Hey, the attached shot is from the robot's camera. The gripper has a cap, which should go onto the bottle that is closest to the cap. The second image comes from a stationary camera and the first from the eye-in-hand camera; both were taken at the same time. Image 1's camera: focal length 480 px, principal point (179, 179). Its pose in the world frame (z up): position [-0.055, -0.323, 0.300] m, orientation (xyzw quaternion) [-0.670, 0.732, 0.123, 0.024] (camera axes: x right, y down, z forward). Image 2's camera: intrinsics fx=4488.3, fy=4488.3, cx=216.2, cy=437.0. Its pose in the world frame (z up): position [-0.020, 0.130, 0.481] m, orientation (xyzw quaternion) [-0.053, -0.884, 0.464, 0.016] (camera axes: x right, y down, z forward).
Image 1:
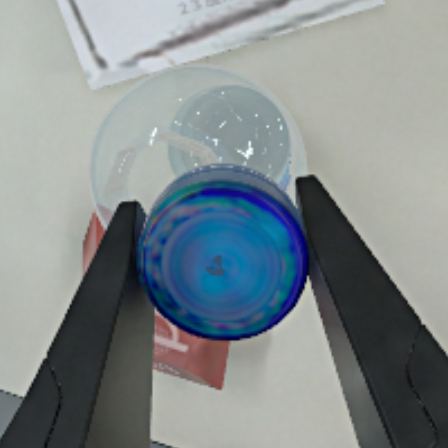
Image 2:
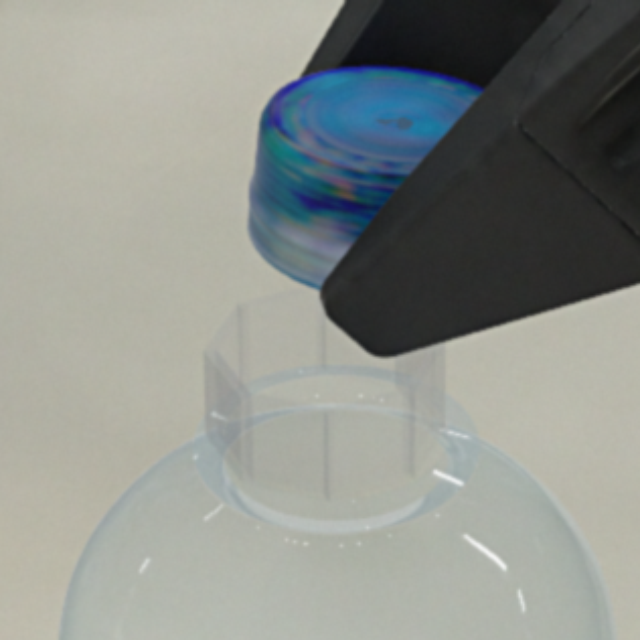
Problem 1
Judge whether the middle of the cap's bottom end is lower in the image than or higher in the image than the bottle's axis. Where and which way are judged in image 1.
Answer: Lower

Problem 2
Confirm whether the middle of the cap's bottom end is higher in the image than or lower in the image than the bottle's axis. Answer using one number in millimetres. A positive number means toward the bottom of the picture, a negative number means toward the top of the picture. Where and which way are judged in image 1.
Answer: 7.4

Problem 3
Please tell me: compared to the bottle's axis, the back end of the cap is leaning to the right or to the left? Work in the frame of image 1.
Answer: Right

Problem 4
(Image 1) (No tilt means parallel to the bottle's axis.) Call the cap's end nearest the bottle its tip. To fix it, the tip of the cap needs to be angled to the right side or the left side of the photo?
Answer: It needs to be angled to the right side.

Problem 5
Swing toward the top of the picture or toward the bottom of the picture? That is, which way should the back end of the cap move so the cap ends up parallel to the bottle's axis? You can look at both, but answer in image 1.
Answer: Up
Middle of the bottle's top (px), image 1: (161, 195)
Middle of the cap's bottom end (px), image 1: (223, 236)
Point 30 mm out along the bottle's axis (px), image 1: (118, 228)
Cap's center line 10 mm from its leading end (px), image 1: (221, 255)
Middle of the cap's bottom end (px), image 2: (385, 240)
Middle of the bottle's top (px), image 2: (324, 346)
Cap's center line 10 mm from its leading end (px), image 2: (393, 163)
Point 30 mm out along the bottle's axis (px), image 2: (322, 120)
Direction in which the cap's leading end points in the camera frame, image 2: [-0.07, 0.86, 0.50]
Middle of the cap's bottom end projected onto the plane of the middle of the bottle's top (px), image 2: (385, 276)
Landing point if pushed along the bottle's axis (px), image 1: (226, 230)

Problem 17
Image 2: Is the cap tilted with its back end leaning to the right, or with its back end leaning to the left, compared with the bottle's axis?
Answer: Right
